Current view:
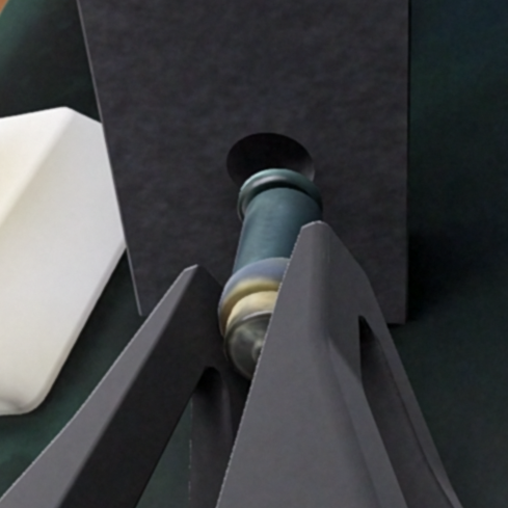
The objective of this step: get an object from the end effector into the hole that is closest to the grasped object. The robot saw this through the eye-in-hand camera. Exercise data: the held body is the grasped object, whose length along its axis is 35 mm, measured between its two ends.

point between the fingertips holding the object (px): [273, 270]
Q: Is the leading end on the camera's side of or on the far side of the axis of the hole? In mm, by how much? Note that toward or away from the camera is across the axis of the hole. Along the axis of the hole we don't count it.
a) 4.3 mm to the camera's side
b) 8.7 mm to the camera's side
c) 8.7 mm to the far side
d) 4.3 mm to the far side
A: a
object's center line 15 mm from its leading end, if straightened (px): [273, 267]
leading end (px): [281, 201]
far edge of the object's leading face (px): [277, 234]
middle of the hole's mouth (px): [270, 167]
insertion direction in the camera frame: [0.10, -0.55, 0.83]
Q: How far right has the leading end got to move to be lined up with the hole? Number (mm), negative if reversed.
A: -2.6
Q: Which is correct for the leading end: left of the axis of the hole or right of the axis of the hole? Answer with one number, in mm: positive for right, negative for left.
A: 2.6
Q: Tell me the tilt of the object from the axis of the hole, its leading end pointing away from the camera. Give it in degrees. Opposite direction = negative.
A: 5
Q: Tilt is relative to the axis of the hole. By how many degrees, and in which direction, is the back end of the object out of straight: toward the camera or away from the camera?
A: 5°, toward the camera
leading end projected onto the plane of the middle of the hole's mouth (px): [286, 151]
